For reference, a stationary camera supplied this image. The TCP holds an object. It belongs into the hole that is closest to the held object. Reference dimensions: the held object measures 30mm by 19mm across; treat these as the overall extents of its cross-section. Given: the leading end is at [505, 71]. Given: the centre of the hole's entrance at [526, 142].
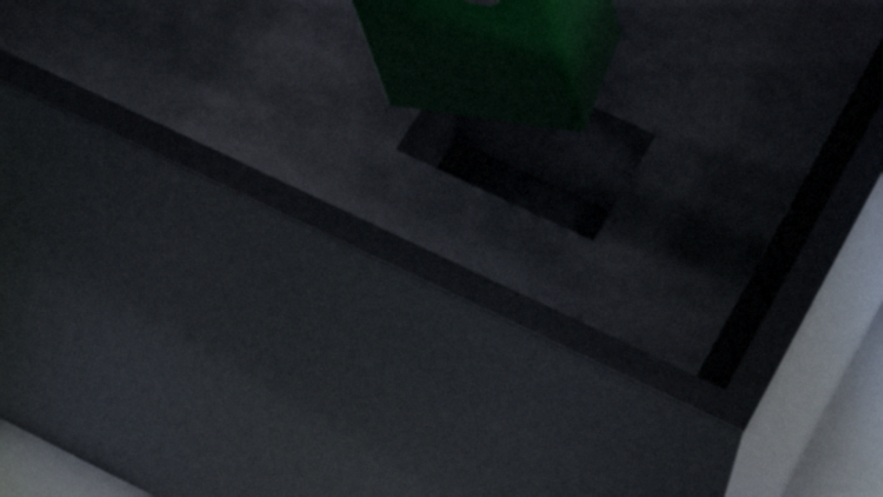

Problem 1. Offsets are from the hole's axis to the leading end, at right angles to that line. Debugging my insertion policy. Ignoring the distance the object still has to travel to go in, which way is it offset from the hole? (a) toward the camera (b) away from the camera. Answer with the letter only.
b
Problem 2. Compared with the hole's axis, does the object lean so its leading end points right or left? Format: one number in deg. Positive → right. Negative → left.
15
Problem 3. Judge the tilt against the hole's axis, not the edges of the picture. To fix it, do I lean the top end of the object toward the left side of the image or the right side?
Right side
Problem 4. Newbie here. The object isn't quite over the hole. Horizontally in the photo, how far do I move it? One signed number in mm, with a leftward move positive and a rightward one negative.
-4.2 mm
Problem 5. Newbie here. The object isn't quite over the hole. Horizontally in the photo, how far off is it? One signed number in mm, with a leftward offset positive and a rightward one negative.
+4.2 mm
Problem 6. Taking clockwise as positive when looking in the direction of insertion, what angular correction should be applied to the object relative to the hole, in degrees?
9°
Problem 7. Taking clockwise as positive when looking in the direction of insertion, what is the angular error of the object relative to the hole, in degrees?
-9°
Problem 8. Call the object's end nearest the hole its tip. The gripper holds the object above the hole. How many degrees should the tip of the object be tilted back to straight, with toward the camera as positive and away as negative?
-3°
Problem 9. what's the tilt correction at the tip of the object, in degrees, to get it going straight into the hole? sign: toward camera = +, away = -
-3°
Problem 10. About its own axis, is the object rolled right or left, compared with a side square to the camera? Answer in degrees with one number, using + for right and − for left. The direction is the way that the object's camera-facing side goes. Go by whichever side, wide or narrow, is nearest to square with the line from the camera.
-31
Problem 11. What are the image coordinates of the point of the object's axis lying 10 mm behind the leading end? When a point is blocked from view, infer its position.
[491, 25]
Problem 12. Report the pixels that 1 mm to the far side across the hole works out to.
5.7
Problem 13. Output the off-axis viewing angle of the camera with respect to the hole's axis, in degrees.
35 degrees
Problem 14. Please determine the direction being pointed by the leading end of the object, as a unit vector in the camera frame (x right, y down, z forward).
[0.21, 0.58, 0.79]
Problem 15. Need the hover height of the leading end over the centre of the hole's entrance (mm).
14.9 mm
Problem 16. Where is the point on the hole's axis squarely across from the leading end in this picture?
[533, 82]
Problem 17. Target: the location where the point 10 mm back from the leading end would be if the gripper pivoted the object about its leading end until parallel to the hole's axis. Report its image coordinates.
[509, 28]
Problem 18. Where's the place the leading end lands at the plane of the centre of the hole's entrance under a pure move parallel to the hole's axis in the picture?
[498, 131]
